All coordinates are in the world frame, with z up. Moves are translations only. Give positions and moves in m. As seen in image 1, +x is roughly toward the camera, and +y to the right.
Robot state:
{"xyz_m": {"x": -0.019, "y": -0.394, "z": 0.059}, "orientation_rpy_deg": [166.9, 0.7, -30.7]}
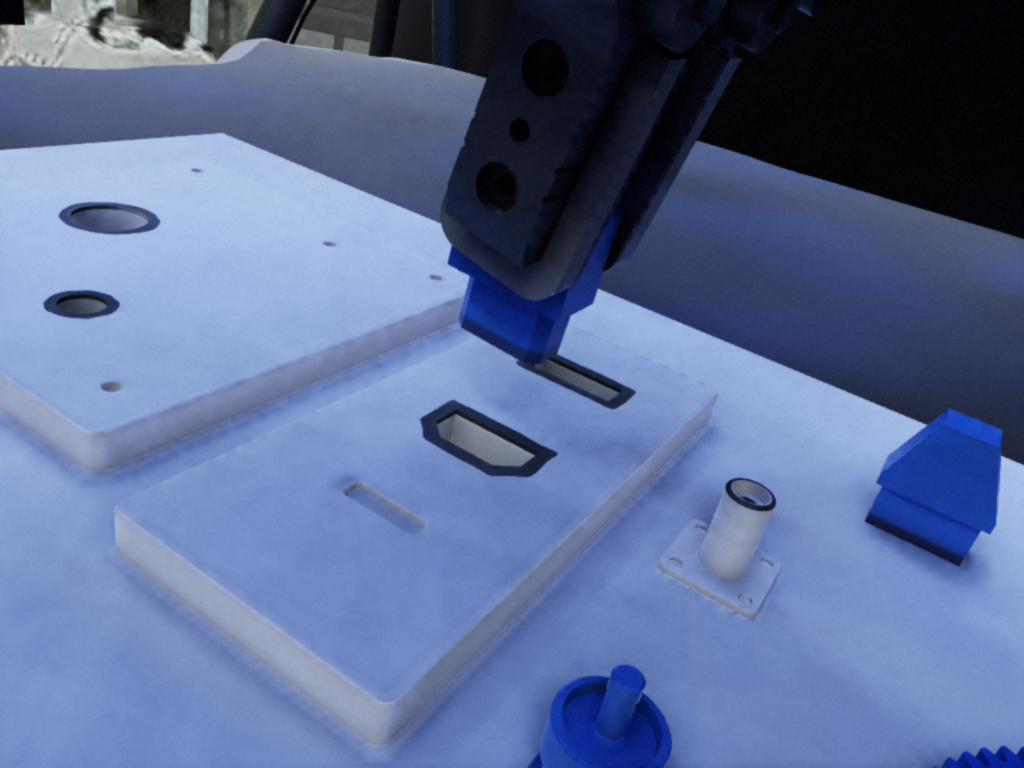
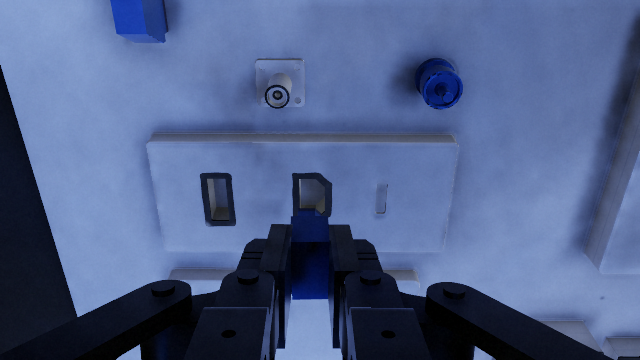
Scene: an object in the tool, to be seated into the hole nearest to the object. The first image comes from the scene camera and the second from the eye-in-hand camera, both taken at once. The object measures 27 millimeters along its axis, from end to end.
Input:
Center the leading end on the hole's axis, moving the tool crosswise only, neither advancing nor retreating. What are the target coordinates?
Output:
{"x": -0.019, "y": -0.394, "z": 0.059}
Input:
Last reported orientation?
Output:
[166.9, 0.7, -30.7]
